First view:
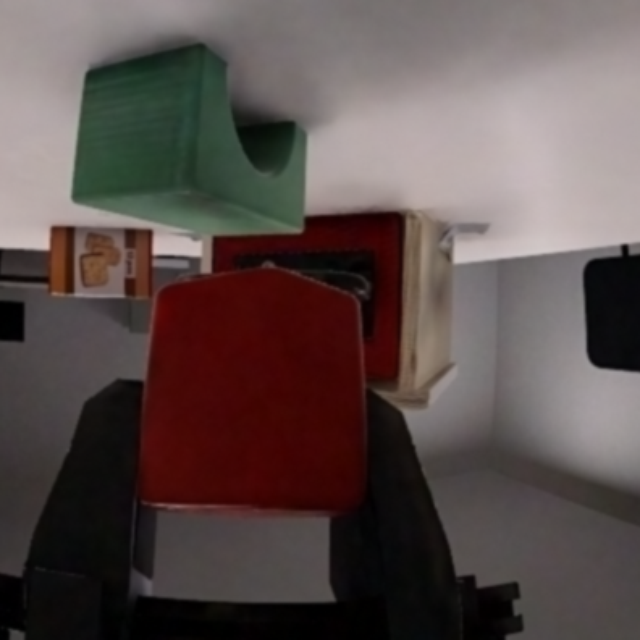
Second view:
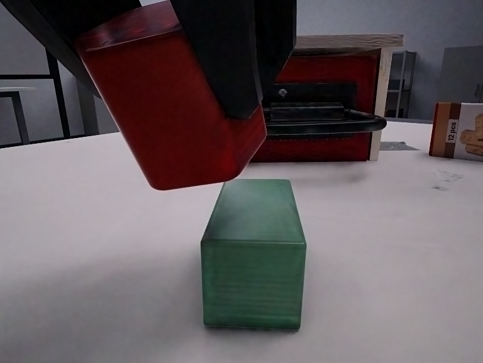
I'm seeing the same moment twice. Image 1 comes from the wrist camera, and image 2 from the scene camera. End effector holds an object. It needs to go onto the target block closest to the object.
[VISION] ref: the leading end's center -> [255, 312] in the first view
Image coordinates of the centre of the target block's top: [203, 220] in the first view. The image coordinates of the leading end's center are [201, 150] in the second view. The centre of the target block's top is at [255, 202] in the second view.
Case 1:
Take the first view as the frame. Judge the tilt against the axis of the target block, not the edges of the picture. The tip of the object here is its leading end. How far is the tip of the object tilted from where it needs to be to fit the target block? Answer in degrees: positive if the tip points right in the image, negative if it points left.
+2°
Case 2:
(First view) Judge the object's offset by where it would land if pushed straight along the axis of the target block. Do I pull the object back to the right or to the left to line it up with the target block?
left
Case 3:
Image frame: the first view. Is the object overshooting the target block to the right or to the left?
right
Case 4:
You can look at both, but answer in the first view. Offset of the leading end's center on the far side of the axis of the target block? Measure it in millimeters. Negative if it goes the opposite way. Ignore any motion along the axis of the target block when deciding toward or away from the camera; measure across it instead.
-14.5
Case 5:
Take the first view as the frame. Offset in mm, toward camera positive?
14.5 mm
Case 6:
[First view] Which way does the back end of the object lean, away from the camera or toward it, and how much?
Toward the camera, 26 degrees.
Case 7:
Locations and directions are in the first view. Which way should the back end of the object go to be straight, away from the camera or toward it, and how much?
Away from the camera, 26 degrees.
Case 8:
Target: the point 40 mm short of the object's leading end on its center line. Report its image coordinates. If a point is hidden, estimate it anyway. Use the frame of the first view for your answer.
[250, 509]
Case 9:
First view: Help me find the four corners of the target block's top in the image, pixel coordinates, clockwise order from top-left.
[68, 203], [190, 192], [305, 233], [210, 236]
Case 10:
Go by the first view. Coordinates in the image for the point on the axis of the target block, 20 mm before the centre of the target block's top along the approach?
[200, 305]
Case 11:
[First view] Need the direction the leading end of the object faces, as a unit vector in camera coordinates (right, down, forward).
[0.02, -0.86, 0.51]
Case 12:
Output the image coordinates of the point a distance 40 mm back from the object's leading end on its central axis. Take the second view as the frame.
[155, 21]
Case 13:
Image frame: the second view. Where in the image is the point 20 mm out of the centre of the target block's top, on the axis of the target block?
[255, 148]
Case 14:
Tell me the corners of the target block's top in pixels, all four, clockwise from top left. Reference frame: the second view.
[223, 177], [290, 178], [308, 243], [199, 241]
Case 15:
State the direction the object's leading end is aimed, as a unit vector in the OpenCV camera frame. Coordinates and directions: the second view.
[0.21, 0.74, 0.64]
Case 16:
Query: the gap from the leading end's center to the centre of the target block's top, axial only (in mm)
21.0 mm
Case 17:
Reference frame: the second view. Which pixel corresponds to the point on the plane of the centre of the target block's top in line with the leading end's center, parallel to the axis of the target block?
[204, 209]
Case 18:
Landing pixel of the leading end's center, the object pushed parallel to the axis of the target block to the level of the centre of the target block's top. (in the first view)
[258, 212]
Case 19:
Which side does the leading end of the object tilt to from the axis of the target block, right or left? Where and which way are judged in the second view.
Right
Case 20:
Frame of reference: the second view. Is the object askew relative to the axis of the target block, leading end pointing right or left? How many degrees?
Right, 12°
